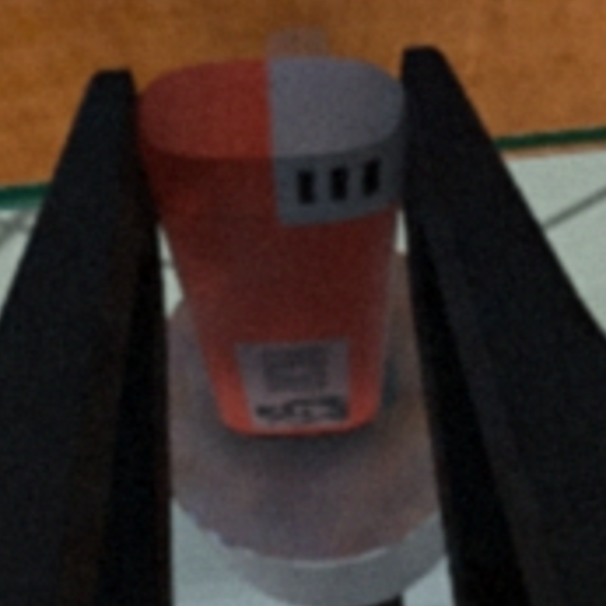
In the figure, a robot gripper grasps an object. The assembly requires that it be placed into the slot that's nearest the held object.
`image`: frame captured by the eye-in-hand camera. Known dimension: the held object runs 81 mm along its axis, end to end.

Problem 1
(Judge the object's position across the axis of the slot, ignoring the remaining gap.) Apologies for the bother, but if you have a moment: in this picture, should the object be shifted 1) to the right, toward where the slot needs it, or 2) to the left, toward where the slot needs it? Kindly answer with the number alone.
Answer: 1
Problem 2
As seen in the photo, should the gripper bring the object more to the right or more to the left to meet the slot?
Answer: It should bring it more to the right.
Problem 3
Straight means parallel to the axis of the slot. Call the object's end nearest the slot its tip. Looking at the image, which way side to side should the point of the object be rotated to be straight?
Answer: Right
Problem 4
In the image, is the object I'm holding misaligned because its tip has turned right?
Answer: No
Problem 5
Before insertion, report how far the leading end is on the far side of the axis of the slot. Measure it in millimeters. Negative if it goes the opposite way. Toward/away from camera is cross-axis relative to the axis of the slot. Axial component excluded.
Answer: -2.0
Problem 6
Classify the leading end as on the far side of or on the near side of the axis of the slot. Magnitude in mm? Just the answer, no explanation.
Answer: 2.0 mm to the near side
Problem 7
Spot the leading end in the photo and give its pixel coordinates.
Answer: (299, 402)
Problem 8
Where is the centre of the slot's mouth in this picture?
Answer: (315, 387)
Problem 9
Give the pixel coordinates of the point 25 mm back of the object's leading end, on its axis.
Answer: (293, 341)
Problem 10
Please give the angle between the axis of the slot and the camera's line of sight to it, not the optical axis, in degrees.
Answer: 20
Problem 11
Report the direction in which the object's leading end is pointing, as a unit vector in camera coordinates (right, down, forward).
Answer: [-0.01, 0.44, 0.90]
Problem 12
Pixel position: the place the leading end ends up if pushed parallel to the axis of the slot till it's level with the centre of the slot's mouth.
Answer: (300, 404)
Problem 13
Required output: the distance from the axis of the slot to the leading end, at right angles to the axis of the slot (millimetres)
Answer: 3.5
